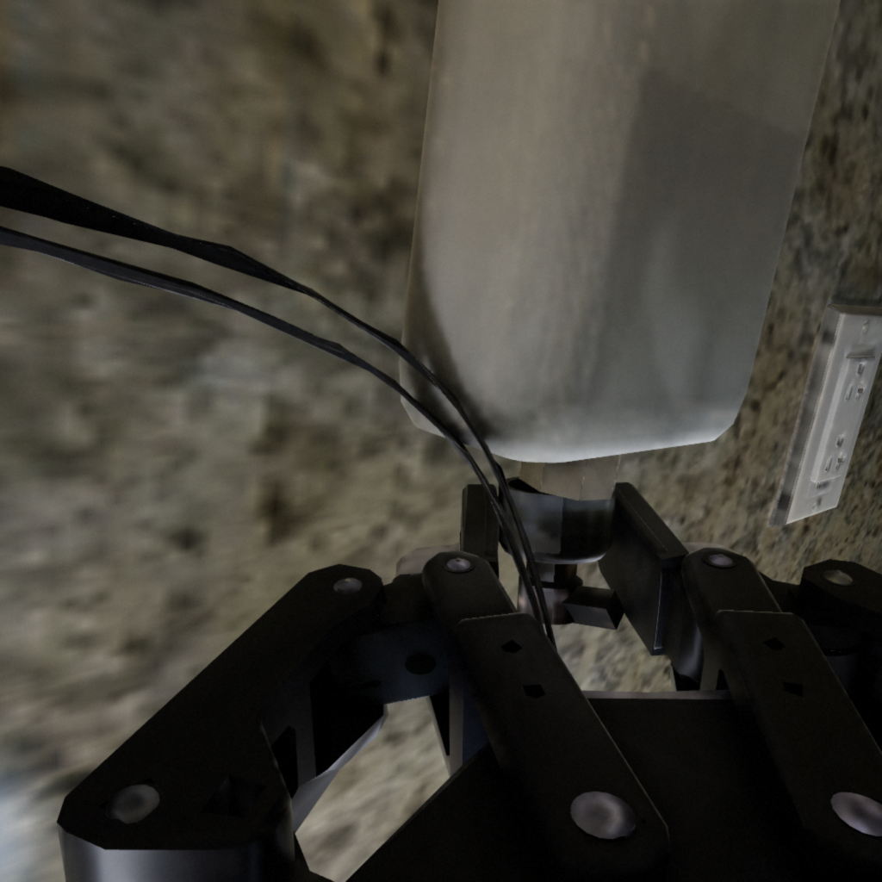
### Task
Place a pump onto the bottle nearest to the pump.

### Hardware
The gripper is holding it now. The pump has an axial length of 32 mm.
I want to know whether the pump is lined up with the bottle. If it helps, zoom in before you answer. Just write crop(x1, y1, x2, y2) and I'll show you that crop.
crop(450, 360, 720, 630)
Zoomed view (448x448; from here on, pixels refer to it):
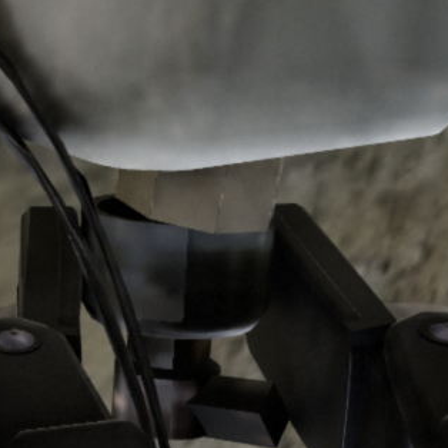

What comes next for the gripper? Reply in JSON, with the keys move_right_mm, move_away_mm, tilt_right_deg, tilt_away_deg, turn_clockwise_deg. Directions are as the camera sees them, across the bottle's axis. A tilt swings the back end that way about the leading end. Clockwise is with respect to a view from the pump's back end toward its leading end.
{"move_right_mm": 2.2, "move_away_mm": -11.5, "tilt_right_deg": -6, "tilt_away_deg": 5, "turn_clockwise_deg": 0}

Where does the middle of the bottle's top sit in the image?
[194, 204]

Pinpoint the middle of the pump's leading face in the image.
[177, 203]

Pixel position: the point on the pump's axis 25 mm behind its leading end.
[165, 383]

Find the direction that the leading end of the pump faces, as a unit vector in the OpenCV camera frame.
[0.04, -0.99, -0.16]

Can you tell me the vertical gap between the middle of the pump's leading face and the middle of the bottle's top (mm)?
3.9 mm

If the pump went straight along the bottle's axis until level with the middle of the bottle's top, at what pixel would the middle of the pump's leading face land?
[182, 176]

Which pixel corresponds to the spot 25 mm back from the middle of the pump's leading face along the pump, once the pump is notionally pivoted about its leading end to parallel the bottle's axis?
[146, 373]
